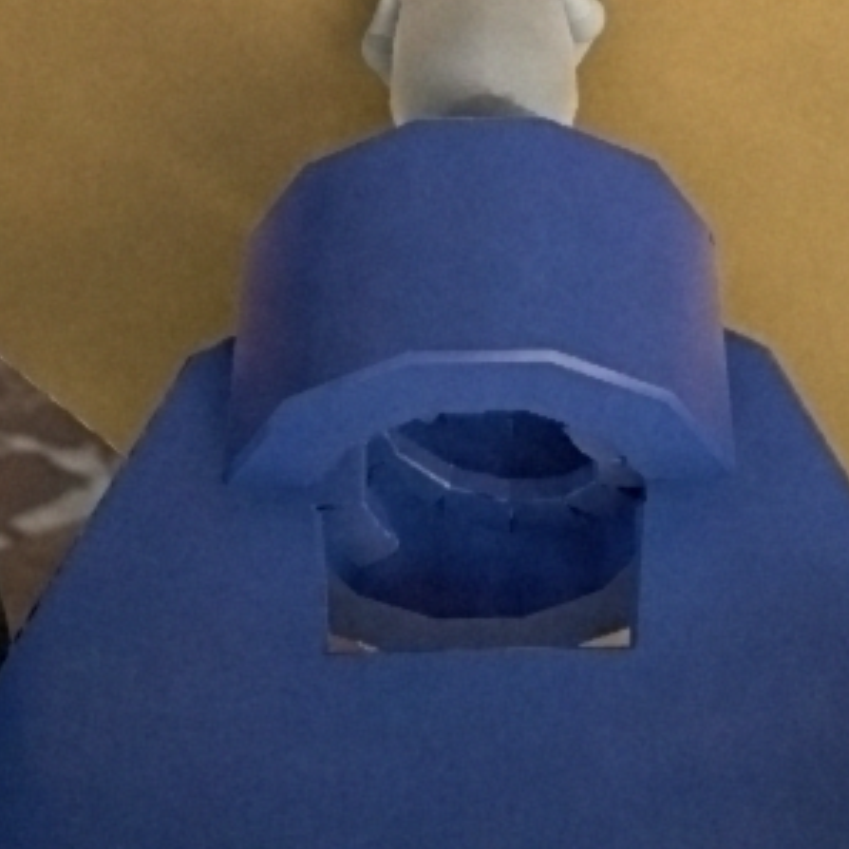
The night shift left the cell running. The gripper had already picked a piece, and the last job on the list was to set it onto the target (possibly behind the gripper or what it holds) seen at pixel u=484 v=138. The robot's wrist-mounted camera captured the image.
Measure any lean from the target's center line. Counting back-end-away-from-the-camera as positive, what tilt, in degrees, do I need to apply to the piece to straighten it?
-16 degrees

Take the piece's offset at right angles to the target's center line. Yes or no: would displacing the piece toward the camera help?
Yes

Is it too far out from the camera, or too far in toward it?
Too far out from the camera, 2.6 mm.
